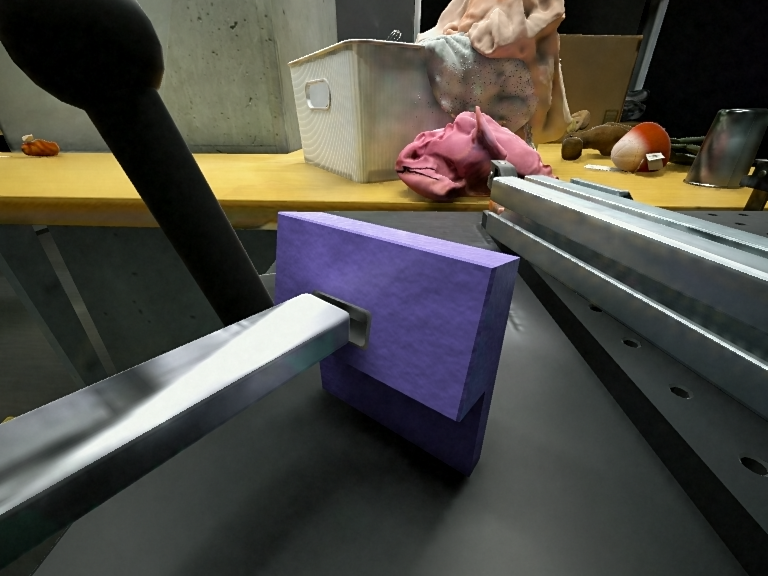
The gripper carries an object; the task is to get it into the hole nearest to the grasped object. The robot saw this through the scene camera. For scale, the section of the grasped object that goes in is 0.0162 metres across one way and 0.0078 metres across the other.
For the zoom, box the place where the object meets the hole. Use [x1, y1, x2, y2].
[0, 110, 460, 570]
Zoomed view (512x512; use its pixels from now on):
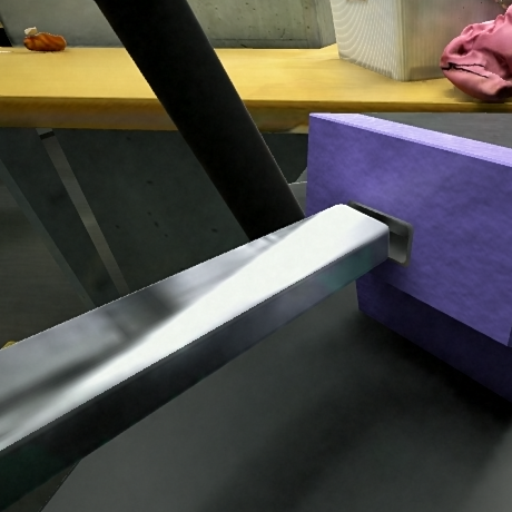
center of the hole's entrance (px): (377, 232)
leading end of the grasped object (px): (366, 227)
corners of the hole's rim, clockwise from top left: (351, 202), (410, 226), (405, 264), (348, 237)
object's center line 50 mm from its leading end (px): (74, 381)
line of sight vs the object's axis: 51°
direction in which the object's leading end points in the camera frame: [0.58, -0.31, 0.76]
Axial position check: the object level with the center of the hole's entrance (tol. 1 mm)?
yes
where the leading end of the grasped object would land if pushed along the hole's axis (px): (369, 226)
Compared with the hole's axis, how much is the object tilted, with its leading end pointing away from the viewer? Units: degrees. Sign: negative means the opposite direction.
-4
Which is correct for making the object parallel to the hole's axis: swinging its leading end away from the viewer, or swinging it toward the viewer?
away
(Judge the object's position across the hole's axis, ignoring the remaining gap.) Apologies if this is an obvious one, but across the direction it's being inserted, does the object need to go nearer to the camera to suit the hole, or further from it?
nearer
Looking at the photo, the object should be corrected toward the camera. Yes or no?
Yes
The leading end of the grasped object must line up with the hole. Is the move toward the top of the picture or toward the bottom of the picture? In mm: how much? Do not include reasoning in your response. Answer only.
down, 1.7 mm
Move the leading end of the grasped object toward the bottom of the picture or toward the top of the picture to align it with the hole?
down
